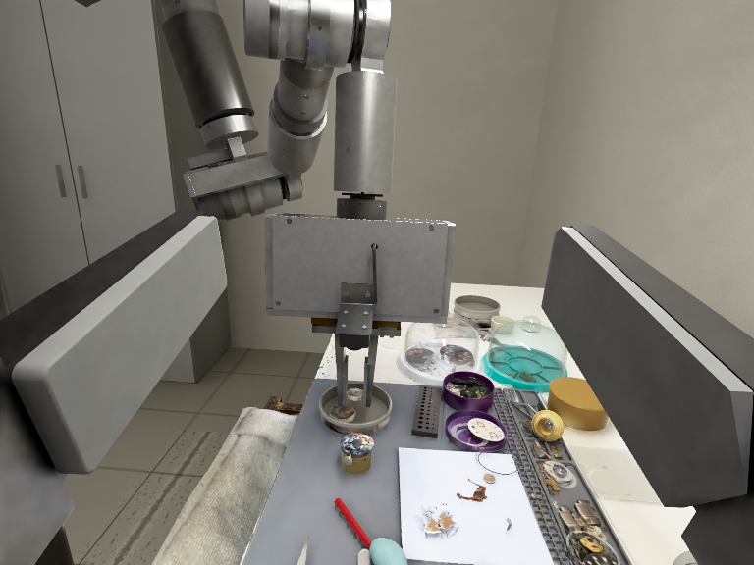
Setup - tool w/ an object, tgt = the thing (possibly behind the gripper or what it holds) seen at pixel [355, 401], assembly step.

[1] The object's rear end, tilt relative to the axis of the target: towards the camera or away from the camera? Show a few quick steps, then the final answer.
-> If it were straight, the object would be seen about 56° from end-on
It's seen about 63° from end-on
Its rear end leans 63 - 56 = 7° away from the camera, so its lower end points towards the camera
So: Away

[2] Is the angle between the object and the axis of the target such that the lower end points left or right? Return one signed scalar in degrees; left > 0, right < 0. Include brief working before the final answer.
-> Lower end at (355, 396)
10 mm back along its center line: (355, 386)
If it were straight, that would be at (355, 387)
The difference has a component of 0.1 px right
At about 1.07 px/mm, that's 0.1 / 1.07 = 0.1 mm
Its rear end leans asin(0.1 / 10) = 1° that way, so its lower end points left
So: +1

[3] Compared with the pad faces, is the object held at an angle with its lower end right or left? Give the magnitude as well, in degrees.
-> Can't tell exactly from this view: somewhere between 38° left and 13° right. I'd look again from closer, or from another side.

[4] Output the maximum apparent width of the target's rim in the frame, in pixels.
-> 68 px

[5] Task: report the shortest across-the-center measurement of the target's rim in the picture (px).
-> 40 px

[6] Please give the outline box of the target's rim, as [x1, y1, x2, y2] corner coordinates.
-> [321, 383, 389, 422]

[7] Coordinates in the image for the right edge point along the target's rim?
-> (389, 401)

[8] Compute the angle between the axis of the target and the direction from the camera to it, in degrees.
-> 56°

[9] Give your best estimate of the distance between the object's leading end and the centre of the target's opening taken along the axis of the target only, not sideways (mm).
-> 5.1 mm

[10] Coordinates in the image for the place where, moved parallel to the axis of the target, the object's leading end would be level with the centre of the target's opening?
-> (355, 401)
